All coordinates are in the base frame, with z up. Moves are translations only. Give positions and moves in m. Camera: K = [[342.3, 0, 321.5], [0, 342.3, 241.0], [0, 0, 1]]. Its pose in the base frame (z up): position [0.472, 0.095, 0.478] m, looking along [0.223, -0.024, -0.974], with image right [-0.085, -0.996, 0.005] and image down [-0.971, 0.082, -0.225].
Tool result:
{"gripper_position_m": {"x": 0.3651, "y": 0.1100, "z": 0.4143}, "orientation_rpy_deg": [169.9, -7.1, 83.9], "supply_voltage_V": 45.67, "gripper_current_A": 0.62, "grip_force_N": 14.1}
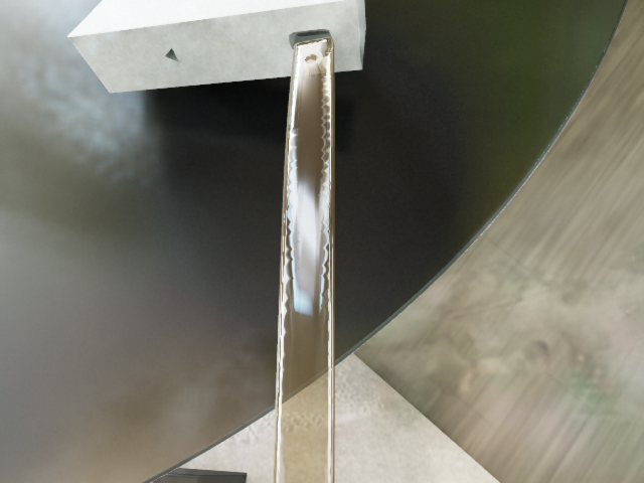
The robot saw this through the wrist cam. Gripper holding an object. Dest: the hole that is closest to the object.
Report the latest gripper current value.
0.62 A
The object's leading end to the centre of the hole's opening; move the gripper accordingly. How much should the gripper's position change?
{"x": 0.0023, "y": 0.0013, "z": -0.0001}
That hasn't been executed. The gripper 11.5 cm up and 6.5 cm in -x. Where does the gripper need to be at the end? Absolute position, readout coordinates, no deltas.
{"x": 0.3001, "y": 0.1100, "z": 0.5293}
